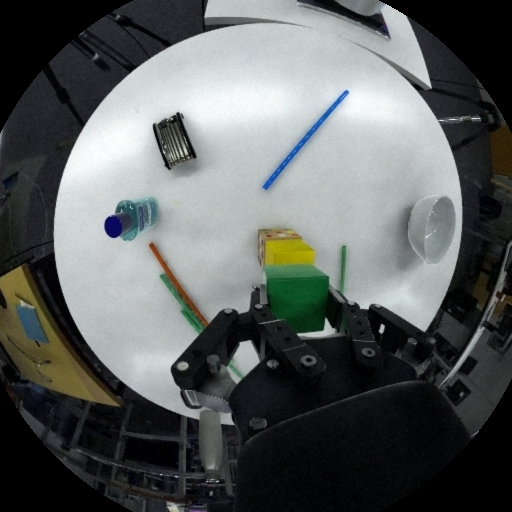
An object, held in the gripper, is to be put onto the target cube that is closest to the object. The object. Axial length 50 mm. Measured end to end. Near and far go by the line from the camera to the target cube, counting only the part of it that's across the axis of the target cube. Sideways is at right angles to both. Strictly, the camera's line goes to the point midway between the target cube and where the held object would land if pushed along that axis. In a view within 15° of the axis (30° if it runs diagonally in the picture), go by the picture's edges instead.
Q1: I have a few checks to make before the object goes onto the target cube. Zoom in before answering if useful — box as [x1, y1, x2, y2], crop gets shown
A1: [190, 220, 310, 340]
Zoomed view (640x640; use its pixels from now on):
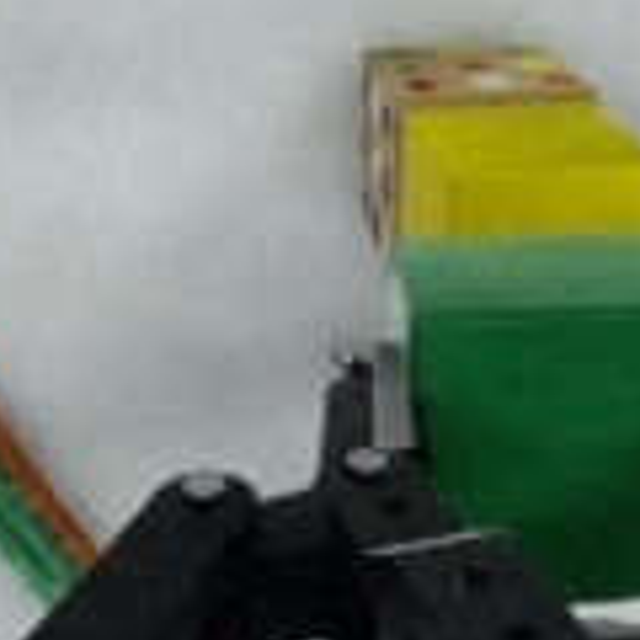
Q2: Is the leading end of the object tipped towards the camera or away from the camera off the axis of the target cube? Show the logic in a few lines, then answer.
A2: If it were straight, the object would be seen about 34° from end-on
It's seen about 21° from end-on
Its rear end leans 34 - 21 = 13° towards the camera, so its leading end points away from the camera
Answer: Away
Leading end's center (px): (519, 359)
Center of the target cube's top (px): (555, 277)
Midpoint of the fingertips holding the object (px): (552, 393)
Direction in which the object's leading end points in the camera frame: [-0.02, -0.16, 0.99]
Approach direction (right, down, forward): [-0.15, -0.35, 0.93]
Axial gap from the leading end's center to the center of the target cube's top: 28.6 mm
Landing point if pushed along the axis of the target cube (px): (481, 294)
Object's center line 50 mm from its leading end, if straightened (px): (612, 518)
